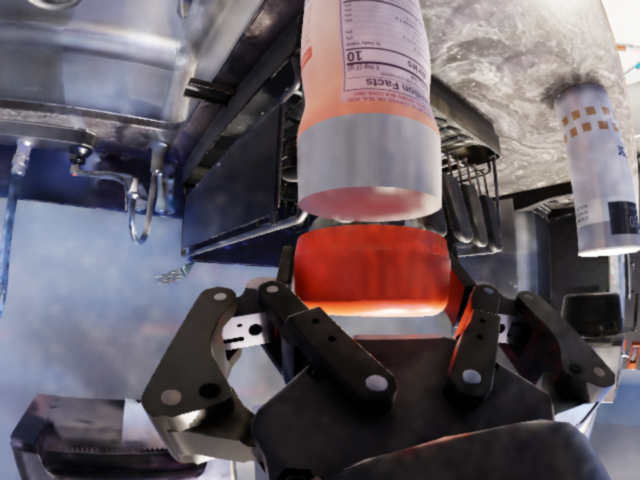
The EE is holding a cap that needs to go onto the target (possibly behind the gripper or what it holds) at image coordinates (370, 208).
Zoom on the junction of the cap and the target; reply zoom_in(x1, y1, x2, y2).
zoom_in(190, 130, 450, 390)
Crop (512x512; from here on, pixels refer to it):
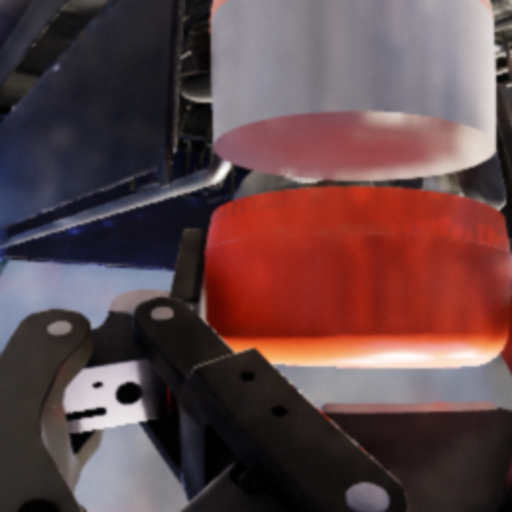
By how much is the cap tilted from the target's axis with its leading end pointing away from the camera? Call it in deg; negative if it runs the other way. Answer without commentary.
4
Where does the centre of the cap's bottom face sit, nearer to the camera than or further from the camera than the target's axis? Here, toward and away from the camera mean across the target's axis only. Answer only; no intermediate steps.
Further
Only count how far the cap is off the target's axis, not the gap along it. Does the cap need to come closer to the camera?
Yes.
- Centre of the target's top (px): (354, 154)
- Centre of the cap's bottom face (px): (358, 223)
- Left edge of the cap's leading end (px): (214, 222)
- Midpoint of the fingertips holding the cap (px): (345, 255)
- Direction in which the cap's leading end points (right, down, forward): [0.04, -0.98, 0.21]
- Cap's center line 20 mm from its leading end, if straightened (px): (357, 305)
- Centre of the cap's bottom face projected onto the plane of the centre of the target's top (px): (358, 162)
